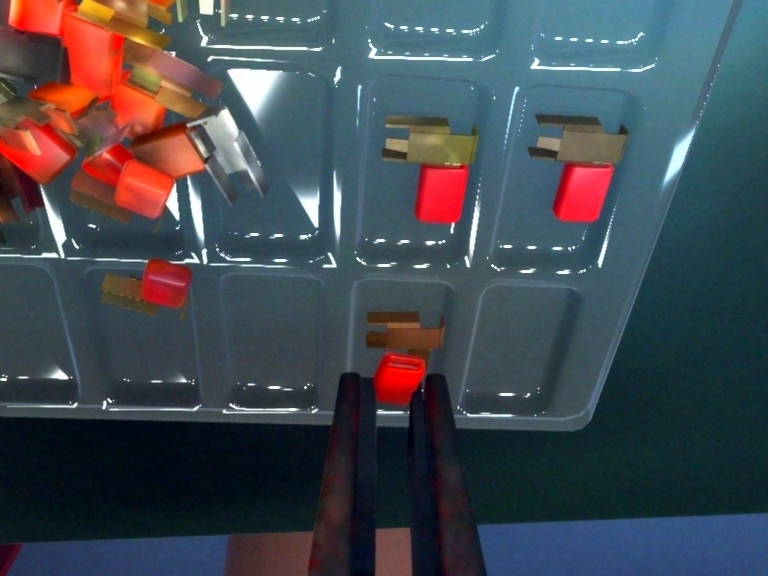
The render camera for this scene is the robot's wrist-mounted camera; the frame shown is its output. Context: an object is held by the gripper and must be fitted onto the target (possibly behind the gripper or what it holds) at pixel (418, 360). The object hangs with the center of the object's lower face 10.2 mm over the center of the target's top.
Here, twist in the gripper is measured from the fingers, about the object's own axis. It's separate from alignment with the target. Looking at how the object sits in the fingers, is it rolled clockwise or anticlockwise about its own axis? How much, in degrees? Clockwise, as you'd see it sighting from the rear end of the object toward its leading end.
Clockwise, 13°
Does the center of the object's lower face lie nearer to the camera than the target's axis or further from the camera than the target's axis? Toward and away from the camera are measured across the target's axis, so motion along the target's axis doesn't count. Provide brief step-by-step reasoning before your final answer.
Leading end at [396, 370], target at [418, 360]
Gap along the axis ≈ 10.2 mm
Pushed straight on, it lands at [393, 335]
Its miss has a component of 27.2 px nearer to the camera
Scale that way ≈ 3.61 px/mm
Offset = 27.2 / 3.61 = 7.5 mm
Final answer: Nearer
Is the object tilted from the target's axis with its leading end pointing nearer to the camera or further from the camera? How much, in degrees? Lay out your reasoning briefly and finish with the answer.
Leading end at [396, 370]
10 mm back along its center line: [397, 414]
If it were straight, that would be at [399, 408]
The difference has a component of 6.7 px further from the camera
At about 3.81 px/mm, that's 6.7 / 3.81 = 1.8 mm
Its rear end leans asin(1.8 / 10) = 10° that way, so its leading end points nearer to the camera
Final answer: Nearer, 10°
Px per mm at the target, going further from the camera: 3.5
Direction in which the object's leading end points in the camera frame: [0.00, -0.74, 0.67]
